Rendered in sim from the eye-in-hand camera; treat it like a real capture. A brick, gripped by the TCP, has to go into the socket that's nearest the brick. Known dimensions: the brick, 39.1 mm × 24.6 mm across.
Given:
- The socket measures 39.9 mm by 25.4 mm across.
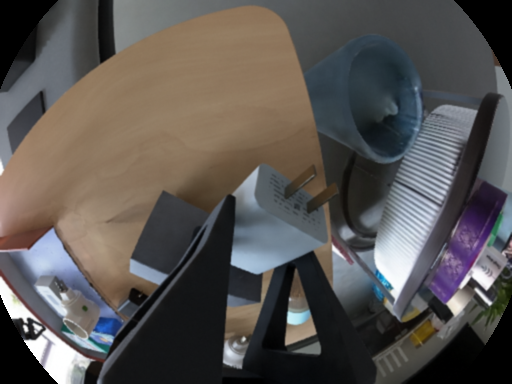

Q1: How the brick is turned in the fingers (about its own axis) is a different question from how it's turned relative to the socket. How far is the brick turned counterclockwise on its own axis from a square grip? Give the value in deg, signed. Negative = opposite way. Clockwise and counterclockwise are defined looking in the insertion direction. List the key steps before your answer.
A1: Across its leading end, its midline runs from (204,231) to (263,258)
Square in the fingers, that would run from (204,231) to (263,257)
So it's rolled about 1° clockwise
So: -1
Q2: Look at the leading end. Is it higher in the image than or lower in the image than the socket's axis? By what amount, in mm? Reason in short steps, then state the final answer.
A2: Leading end at (235,246), socket at (219,252)
Gap along the axis ≈ 17.5 mm
Pushed straight in, it lands at (221,255)
Its miss has a component of 3.5 px down in the image
Scale that way ≈ 1.57 px/mm
Offset = 3.5 / 1.57 = 2.2 mm
So: Lower, 2.2 mm
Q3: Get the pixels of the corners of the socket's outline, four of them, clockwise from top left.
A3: (195,223), (247,246), (243,279), (185,259)
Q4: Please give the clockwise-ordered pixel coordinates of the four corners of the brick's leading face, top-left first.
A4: (210,213), (264,241), (260,276), (198,250)
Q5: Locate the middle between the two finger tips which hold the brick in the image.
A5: (263,220)
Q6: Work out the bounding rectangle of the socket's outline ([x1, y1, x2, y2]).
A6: [185, 223, 247, 279]
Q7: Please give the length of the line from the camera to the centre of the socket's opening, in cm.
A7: 12.3 cm
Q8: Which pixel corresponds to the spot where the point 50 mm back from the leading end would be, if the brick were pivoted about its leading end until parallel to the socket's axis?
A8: (300,201)
